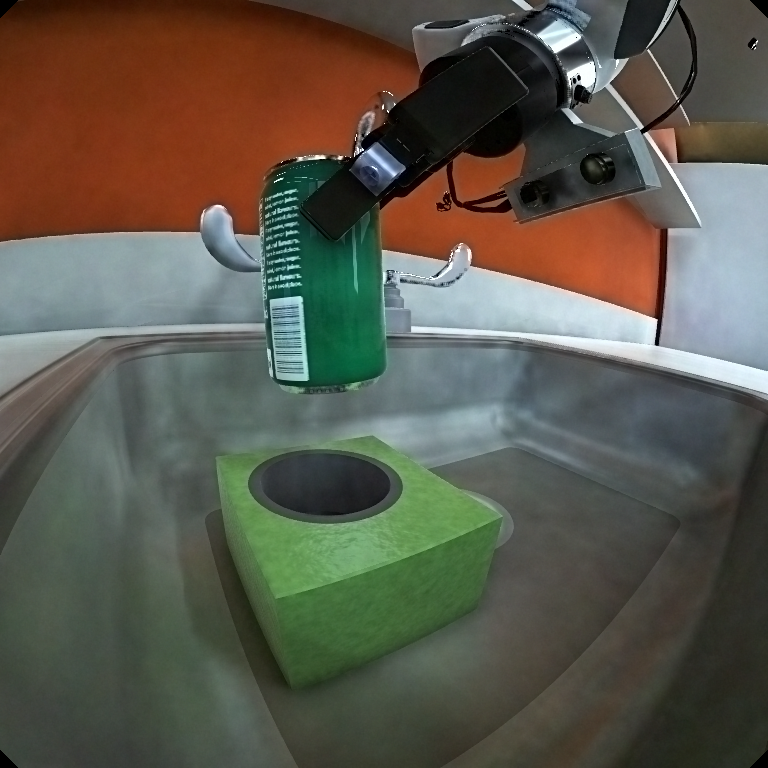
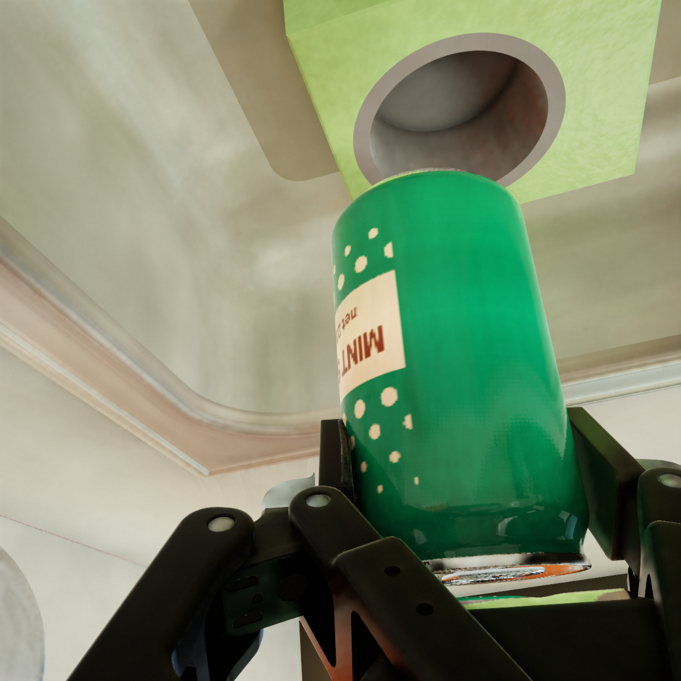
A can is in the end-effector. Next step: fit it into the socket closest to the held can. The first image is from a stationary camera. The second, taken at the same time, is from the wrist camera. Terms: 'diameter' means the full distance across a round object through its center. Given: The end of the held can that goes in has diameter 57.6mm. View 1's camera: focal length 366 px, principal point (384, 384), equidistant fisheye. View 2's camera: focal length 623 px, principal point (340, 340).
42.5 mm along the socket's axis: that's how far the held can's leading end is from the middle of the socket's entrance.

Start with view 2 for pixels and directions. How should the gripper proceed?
Tilt the can's back end 3.7° right and 5.8° to the near side, pivoting on its leading end. Move the can 17.6 mm right and 9.8 mm to the far side. Then slide it straight in.
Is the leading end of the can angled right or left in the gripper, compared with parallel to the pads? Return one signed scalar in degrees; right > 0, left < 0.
-0.8
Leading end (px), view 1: (329, 382)
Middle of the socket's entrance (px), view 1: (325, 479)
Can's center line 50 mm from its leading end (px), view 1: (322, 280)
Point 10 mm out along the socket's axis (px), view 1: (325, 460)
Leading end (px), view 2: (422, 219)
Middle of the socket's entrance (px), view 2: (457, 132)
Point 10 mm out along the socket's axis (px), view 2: (463, 152)
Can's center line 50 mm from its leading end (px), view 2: (444, 370)
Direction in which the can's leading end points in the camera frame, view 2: [-0.06, -0.90, 0.42]
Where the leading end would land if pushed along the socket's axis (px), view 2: (402, 126)
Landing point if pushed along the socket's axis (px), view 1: (327, 461)
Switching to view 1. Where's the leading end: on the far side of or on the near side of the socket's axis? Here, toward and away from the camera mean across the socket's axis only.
Far side
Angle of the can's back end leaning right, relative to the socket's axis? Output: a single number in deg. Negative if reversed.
-6.9
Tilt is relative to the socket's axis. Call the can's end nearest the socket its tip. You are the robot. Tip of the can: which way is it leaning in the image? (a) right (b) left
a
